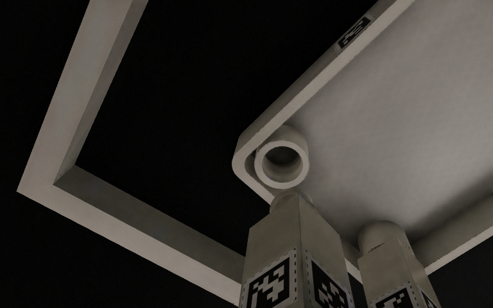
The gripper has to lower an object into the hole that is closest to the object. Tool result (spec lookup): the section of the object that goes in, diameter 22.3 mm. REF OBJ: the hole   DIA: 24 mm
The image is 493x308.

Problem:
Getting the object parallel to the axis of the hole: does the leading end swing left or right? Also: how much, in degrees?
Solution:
1° right
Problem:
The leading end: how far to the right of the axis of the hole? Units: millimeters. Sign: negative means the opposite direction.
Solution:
6
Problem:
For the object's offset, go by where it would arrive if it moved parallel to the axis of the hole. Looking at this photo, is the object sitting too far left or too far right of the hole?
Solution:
It's sitting too far right.
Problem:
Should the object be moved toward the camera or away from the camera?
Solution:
toward the camera
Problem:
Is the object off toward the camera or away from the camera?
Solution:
away from the camera
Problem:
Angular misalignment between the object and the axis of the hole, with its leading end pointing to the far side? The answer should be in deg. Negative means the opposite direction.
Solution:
2
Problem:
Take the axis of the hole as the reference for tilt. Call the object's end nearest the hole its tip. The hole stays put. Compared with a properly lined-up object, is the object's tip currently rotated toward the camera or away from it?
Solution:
The tip is rotated 2° away from the camera.
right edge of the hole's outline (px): (302, 165)
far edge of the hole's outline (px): (282, 182)
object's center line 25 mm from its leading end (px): (294, 230)
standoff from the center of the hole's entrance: 33 mm
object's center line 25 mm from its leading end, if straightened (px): (293, 232)
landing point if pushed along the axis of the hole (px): (292, 174)
